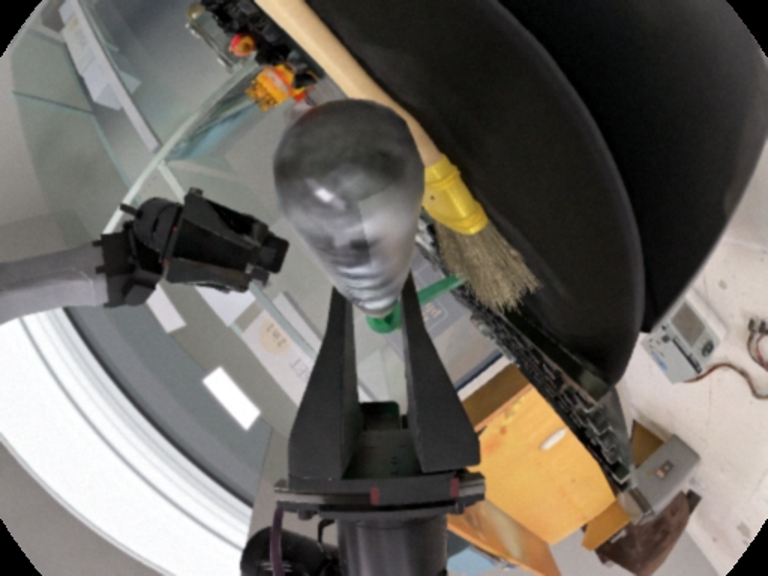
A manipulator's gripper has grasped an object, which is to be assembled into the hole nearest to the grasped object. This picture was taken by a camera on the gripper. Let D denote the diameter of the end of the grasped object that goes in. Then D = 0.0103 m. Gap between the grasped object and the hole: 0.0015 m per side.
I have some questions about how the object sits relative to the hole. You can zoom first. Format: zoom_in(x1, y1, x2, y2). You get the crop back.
zoom_in(320, 240, 470, 390)
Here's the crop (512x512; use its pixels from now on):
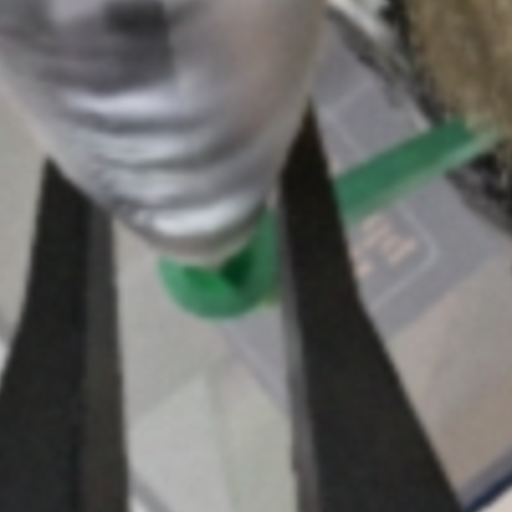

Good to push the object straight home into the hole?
No. Swing the object's tail end 11 degrees to the left and 9 degrees toward the bottom of the picture, pivoting on its leading end. Then slide it straight in.
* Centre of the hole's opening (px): (217, 259)
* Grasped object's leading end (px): (211, 259)
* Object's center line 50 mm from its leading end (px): (197, 199)
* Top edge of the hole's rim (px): (217, 222)
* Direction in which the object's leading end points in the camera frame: [0.03, 0.25, 0.97]
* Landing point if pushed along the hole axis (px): (217, 259)
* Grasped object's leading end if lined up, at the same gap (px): (211, 259)
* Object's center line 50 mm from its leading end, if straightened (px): (126, 259)
